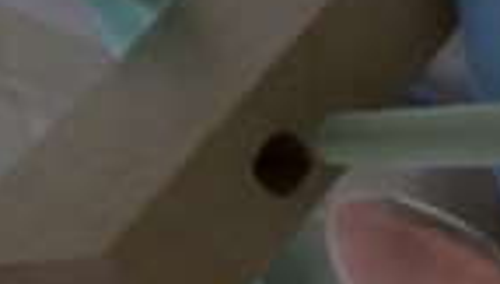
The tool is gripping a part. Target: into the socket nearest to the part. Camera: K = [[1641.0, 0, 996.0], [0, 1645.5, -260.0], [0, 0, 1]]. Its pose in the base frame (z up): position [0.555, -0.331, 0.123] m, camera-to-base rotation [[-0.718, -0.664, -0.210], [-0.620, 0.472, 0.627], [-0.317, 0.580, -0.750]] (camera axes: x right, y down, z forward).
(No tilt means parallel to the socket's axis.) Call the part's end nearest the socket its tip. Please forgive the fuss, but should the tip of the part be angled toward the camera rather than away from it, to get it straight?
Yes
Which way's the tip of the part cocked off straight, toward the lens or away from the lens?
Away
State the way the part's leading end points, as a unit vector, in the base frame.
[0.36, 0.93, -0.08]
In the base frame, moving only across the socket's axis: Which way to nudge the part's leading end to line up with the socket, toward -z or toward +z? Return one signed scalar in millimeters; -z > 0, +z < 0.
-3.0
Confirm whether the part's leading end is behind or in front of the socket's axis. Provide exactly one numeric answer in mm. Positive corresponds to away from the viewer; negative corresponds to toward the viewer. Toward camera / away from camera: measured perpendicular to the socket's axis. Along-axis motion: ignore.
2.3
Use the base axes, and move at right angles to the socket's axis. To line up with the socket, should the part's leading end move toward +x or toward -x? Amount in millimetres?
0.0 mm
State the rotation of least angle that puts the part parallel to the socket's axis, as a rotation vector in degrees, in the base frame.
[4, -2, 0]
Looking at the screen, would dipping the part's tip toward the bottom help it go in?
Yes
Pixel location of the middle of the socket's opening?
(282,164)
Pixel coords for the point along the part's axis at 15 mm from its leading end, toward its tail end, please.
(412,137)
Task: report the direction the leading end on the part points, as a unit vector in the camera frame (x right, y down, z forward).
[-0.81, 0.15, 0.56]
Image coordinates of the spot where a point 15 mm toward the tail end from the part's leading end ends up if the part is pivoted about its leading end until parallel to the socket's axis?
(419,128)
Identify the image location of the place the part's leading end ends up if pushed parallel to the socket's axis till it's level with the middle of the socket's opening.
(300,143)
